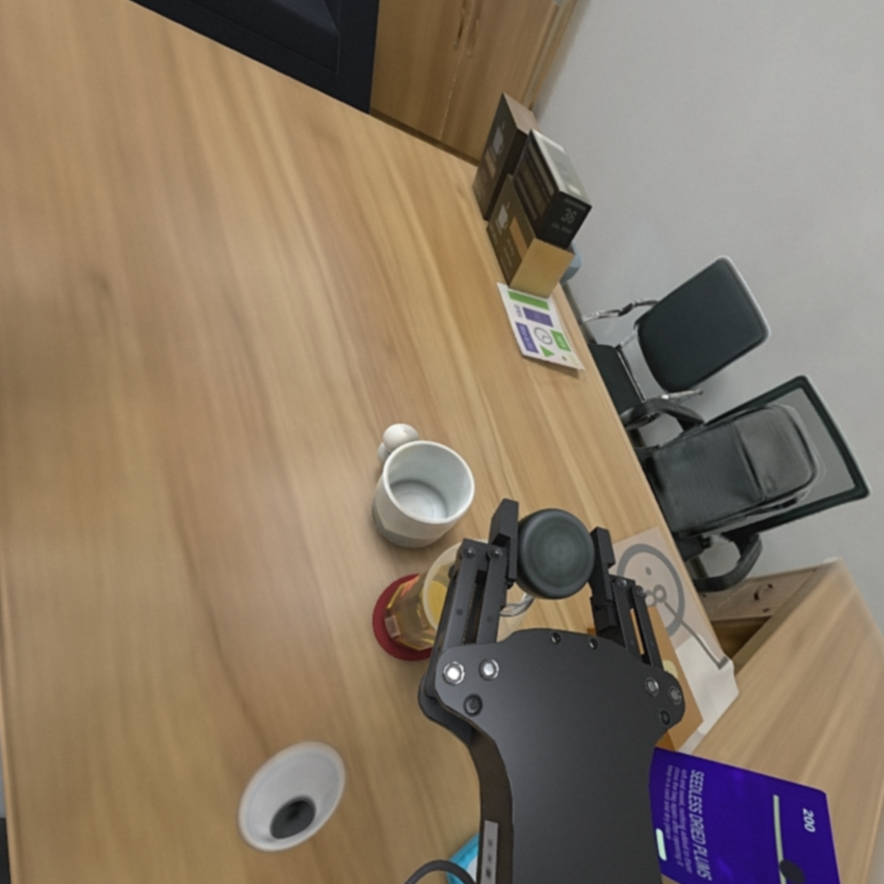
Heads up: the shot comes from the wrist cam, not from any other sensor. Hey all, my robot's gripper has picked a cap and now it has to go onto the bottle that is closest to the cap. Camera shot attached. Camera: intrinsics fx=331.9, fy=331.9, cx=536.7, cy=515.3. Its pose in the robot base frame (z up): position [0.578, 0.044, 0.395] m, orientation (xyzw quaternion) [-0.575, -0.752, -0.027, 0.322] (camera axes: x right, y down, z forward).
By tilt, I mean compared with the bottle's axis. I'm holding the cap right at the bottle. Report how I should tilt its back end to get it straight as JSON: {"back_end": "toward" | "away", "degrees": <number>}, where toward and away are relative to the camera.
{"back_end": "away", "degrees": 8}
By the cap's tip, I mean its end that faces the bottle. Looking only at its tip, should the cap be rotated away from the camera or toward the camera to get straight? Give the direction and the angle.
Toward the camera, 8°
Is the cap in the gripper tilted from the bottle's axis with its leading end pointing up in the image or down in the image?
Up
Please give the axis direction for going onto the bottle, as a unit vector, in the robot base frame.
[0.00, 0.00, -1.00]
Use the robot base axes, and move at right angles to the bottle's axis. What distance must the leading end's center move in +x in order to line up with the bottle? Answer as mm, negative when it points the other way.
2
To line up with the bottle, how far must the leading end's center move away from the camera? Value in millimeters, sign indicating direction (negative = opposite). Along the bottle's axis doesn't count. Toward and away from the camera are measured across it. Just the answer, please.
1
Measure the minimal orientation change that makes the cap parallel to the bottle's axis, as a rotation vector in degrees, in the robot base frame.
[-3, -10, 0]
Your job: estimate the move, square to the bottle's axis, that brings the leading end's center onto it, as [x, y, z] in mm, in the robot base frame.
[1.9, 2.3, 0.0]
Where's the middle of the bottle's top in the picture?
(513, 574)
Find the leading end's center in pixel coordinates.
(546, 554)
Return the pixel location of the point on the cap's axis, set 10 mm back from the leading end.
(556, 552)
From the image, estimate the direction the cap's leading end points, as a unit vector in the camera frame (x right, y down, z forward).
[-0.44, 0.19, 0.88]
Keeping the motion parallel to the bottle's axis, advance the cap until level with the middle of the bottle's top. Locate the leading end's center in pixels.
(510, 570)
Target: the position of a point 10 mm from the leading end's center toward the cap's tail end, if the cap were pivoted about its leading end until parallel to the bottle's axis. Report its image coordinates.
(558, 549)
